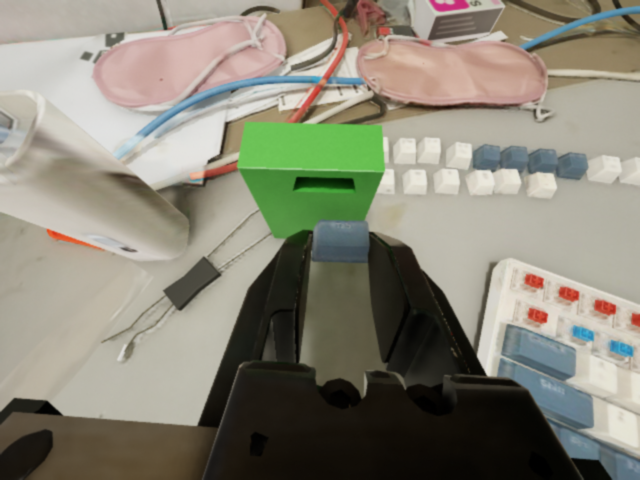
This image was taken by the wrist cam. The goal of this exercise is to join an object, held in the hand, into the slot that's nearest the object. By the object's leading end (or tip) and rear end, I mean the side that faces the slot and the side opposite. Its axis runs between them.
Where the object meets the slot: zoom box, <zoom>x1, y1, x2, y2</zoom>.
<zoom>230, 120, 400, 290</zoom>
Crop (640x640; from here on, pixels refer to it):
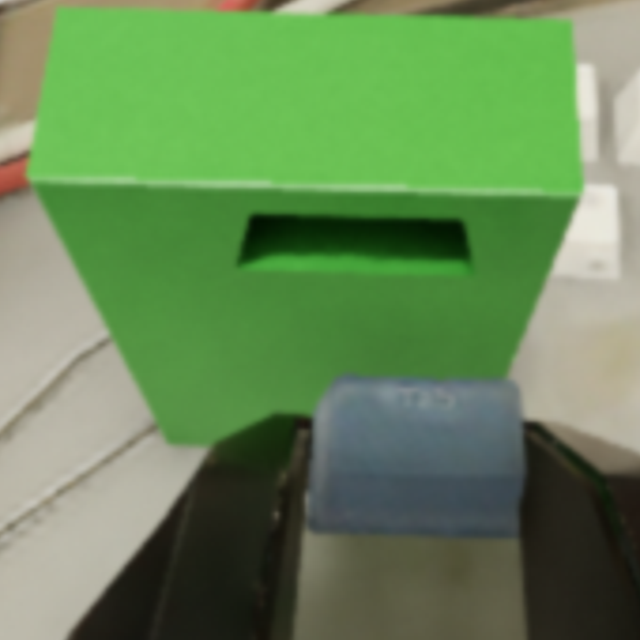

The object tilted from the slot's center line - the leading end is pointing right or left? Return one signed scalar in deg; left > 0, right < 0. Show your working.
Leading end at [422, 391]
10 mm back along its center line: [424, 459]
If it were straight, that would be at [422, 466]
The difference has a component of 1.6 px right
At about 8.3 px/mm, that's 1.6 / 8.3 = 0.2 mm
Its rear end leans asin(0.2 / 10) = 1° that way, so its leading end points left
Answer: 1

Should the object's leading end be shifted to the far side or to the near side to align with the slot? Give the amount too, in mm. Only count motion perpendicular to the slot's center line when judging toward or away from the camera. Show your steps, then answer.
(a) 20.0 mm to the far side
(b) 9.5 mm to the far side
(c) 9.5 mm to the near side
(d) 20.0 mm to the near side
Leading end at [422, 391], slot at [356, 246]
Gap along the axis ≈ 15.0 mm
Pushed straight in, it lands at [422, 286]
Its miss has a component of 40.2 px to the far side
Scale that way ≈ 4.22 px/mm
Offset = 40.2 / 4.22 = 9.5 mm
Answer: c

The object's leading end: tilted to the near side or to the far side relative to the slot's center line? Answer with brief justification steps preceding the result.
If it were straight, the object would be seen about 66° from end-on
It's seen about 54° from end-on
Its rear end leans 66 - 54 = 12° to the near side, so its leading end points to the far side
Answer: far side

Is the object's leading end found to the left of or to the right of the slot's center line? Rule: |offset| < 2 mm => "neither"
right

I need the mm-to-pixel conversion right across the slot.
8.2

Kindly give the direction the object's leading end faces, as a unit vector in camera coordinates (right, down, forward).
[0.03, -0.85, 0.53]

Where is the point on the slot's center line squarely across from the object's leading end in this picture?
[352, 357]
